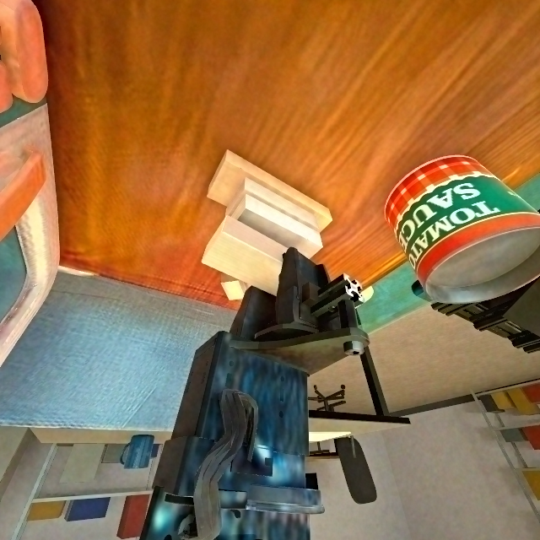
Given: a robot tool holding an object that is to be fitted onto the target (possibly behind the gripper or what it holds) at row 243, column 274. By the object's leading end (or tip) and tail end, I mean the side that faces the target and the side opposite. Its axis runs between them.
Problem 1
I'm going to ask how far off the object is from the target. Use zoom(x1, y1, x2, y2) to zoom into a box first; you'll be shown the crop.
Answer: zoom(120, 170, 330, 380)
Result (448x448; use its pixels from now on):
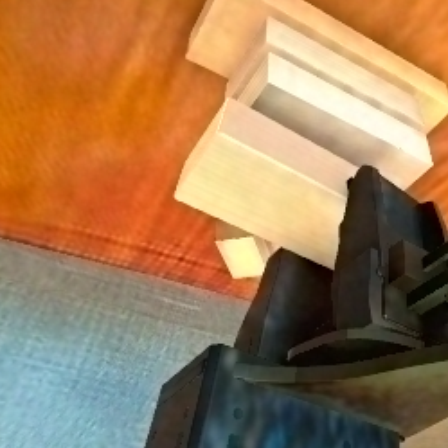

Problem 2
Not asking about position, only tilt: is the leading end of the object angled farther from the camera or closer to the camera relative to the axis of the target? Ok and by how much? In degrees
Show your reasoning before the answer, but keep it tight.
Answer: If it were straight, the object would be seen about 46° from end-on
It's seen about 45° from end-on
Its tail end leans 46 - 45 = 1° closer to the camera, so its leading end points farther from the camera
So: 1° farther

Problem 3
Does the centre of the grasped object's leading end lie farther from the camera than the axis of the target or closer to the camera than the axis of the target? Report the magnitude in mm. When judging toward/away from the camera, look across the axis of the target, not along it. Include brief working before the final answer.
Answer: Leading end at (298, 178), target at (330, 158)
Gap along the axis ≈ 9.8 mm
Pushed straight on, it lands at (298, 156)
Its miss has a component of 3.5 px closer to the camera
Scale that way ≈ 2.34 px/mm
Offset = 3.5 / 2.34 = 1.5 mm
So: 1.5 mm closer

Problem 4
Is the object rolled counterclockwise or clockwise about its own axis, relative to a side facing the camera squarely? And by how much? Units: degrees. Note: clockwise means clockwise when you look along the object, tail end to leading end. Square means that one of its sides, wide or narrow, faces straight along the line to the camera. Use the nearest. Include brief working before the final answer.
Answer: Across its leading end, its midline runs from (205, 130) to (379, 220)
Square to the camera, that would run from (196, 164) to (399, 193)
So it's rolled about 26° clockwise
So: 26° clockwise

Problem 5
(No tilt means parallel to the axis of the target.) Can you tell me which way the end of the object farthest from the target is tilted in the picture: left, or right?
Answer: Left

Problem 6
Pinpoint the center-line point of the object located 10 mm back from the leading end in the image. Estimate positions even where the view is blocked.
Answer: (295, 203)

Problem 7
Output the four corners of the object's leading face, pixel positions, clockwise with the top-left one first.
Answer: (229, 94), (410, 195), (351, 242), (184, 162)

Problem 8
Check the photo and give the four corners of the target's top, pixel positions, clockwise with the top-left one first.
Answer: (267, 80), (435, 165), (377, 216), (219, 150)

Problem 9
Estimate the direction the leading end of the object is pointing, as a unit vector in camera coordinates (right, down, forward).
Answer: [0.07, -0.75, 0.66]
